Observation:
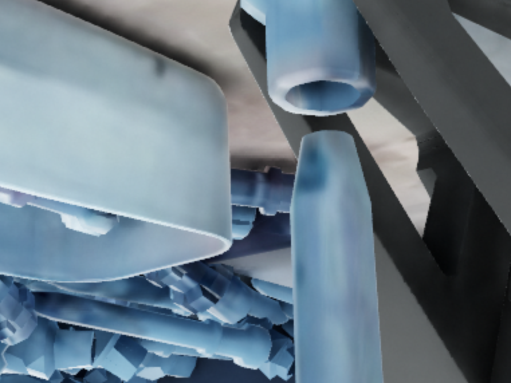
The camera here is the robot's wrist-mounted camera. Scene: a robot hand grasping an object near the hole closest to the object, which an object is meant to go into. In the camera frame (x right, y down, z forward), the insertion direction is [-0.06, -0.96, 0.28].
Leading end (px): (327,139)
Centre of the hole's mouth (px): (322,95)
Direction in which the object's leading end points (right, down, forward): [-0.06, -0.96, 0.28]
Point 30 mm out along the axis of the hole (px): (332,306)
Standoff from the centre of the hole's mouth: 9.3 mm
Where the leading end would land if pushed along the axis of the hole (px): (323,74)
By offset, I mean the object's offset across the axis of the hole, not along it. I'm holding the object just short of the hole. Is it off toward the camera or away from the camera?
It's off toward the camera.
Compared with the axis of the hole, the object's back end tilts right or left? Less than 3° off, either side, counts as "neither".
neither
